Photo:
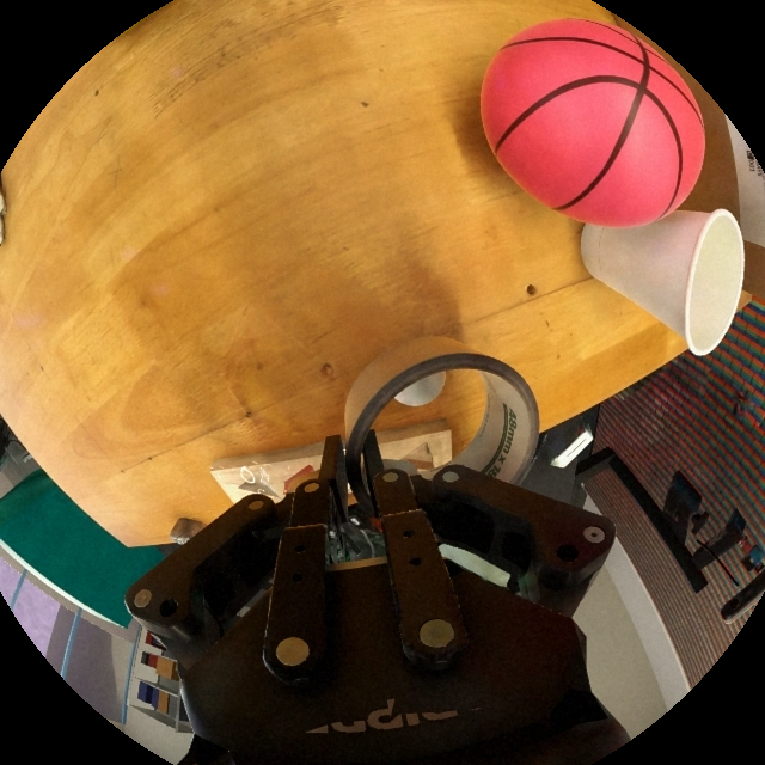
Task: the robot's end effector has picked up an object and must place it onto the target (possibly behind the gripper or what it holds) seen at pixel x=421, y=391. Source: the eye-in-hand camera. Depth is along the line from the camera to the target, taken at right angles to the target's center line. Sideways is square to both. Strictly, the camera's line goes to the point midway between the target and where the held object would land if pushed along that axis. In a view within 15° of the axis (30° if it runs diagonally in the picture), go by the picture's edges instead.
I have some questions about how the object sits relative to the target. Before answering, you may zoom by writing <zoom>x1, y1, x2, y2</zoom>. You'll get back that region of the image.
<zoom>320, 230, 590, 500</zoom>
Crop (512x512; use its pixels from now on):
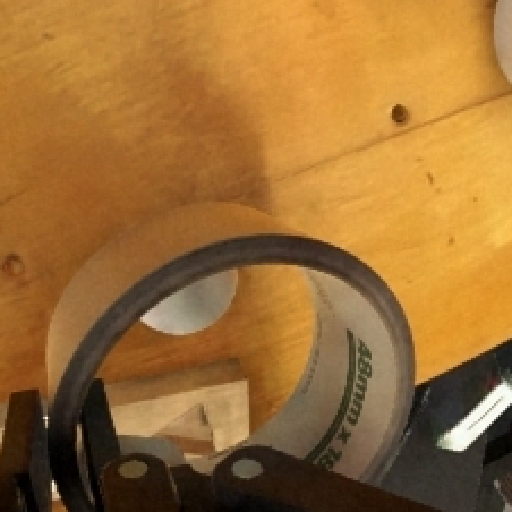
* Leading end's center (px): [199, 352]
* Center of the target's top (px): [191, 306]
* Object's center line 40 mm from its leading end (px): [242, 416]
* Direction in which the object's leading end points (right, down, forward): [-0.14, -0.29, 0.95]
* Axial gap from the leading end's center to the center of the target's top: 13.9 mm
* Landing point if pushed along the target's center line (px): [189, 326]
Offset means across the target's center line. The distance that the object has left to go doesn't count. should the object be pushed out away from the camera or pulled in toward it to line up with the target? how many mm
pulled in toward the camera, 7.1 mm
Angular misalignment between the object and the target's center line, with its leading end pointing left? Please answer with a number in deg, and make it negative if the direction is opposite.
7
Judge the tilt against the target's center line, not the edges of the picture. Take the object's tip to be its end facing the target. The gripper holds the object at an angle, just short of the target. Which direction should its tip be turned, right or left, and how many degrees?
Right, 7 degrees
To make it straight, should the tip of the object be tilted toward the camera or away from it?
The tip should be tilted 13° toward the camera.
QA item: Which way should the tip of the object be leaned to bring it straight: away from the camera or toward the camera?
The tip should be leaned 13° toward the camera.
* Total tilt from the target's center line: 14°
